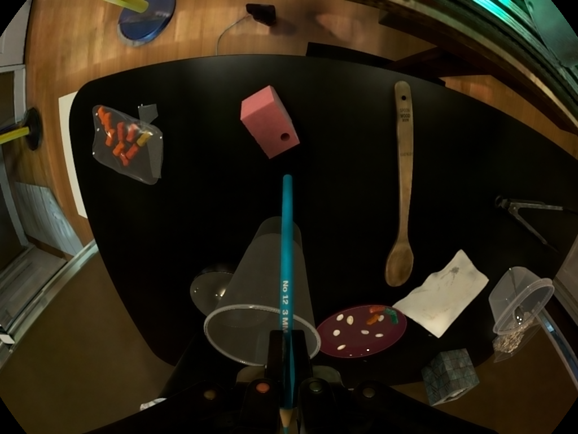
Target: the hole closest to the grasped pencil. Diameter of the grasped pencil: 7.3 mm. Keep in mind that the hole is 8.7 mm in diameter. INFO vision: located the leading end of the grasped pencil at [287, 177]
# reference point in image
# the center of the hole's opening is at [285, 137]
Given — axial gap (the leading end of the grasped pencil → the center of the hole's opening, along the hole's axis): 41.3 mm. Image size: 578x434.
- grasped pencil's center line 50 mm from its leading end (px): [287, 229]
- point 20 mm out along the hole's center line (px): [288, 147]
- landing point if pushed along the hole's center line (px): [281, 151]
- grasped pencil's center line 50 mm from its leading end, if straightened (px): [298, 223]
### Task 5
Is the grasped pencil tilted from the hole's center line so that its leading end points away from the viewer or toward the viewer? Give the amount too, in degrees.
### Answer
toward, 5°
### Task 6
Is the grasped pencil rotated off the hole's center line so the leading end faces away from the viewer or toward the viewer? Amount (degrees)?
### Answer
toward, 5°
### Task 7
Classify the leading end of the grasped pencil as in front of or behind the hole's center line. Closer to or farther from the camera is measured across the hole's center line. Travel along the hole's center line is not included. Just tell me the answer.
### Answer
behind
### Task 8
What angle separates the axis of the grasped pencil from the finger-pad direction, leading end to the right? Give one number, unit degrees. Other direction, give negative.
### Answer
0
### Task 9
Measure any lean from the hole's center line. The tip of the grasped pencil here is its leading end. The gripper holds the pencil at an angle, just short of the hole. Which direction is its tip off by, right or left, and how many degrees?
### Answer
Right, 10 degrees
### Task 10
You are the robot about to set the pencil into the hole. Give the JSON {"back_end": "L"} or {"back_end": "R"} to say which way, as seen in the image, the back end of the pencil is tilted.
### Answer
{"back_end": "L"}
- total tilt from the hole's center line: 11°
